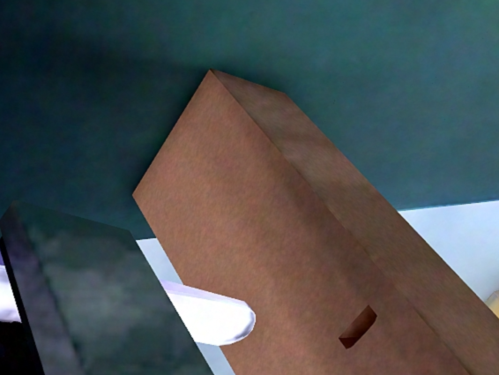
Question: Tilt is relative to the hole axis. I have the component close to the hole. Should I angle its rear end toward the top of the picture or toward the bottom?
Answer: Bottom
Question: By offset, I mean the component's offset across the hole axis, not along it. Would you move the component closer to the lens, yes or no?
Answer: Yes
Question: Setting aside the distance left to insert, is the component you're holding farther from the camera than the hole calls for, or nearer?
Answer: Farther
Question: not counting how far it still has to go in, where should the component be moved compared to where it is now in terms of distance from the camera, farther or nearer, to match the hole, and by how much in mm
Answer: nearer, 5.8 mm
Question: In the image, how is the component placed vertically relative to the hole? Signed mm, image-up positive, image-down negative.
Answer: +0.9 mm
